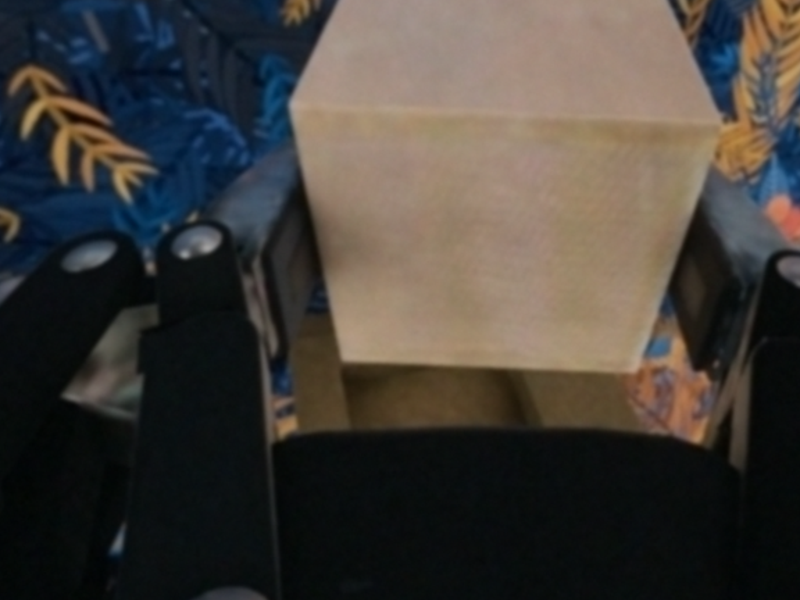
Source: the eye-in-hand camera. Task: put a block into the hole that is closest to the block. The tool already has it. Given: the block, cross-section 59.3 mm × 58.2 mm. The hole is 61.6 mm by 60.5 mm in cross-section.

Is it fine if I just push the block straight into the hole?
Not yet. Swing the block's tail end 7° to the right, pivoting on its leading end. Turn it 20° anticlockwise, as seen from its tail end. Then push it straight in.
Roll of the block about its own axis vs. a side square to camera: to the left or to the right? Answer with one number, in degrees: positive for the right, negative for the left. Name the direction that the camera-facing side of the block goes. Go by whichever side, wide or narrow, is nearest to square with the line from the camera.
1
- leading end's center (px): [492, 262]
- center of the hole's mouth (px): [450, 429]
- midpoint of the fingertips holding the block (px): [498, 170]
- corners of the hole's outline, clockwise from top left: [339, 367], [507, 335], [572, 495], [373, 554]
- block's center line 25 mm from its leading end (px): [497, 179]
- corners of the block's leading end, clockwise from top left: [383, 178], [604, 188], [637, 374], [340, 362]
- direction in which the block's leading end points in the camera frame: [-0.04, 0.74, 0.68]
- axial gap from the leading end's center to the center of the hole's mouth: 82 mm
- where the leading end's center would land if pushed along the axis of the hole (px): [452, 427]
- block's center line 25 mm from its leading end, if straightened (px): [511, 183]
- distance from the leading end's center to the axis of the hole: 1 mm
